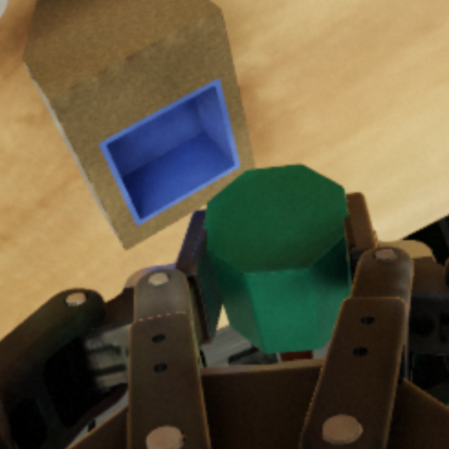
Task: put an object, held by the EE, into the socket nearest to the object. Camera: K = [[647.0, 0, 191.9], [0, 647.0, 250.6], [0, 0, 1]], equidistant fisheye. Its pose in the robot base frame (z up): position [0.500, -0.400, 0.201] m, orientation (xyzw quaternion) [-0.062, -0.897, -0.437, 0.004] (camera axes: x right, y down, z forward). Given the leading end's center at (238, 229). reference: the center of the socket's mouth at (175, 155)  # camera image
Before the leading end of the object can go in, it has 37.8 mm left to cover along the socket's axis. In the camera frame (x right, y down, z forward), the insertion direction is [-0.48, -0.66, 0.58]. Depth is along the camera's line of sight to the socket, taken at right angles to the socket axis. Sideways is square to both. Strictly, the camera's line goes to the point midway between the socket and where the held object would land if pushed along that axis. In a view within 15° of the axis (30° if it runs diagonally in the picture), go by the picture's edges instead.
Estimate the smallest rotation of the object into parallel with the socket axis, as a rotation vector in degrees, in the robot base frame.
[-6, 13, -3]

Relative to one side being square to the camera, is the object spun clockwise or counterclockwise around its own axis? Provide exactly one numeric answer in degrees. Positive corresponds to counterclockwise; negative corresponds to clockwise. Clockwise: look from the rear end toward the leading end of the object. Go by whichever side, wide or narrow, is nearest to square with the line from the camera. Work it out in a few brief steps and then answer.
Across its leading end, its midline runs from (215, 248) to (259, 211)
Square to the camera, that would run from (221, 255) to (255, 203)
So it's rolled about 27° clockwise
Answer: -27

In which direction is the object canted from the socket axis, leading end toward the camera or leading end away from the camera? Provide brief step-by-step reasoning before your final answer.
If it were straight, the object would be seen about 56° from end-on
It's seen about 55° from end-on
Its rear end leans 56 - 55 = 1° toward the camera, so its leading end points away from the camera
Answer: Away

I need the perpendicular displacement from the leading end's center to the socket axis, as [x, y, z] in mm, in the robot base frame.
[0.8, -0.8, 0.4]

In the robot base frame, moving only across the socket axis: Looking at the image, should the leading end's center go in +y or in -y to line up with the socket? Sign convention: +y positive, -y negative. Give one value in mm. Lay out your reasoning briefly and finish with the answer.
Move right ≈ -0.6 mm, along [-0.85, -0.36, -0.40]
Move away from the camera ≈ -1.1 mm, along [-0.32, 0.93, -0.15]
y: -0.6 × -0.36 + -1.1 × 0.93 = -0.8 mm
Answer: -0.8

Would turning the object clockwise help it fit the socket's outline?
No.

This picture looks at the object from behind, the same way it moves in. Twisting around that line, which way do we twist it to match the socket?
Counterclockwise.

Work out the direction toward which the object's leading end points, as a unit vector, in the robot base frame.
[0.61, 0.12, -0.78]
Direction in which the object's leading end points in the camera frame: [-0.64, -0.47, 0.61]
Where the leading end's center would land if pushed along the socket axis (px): (178, 156)
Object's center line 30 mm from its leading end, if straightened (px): (295, 301)
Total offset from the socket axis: 1.2 mm
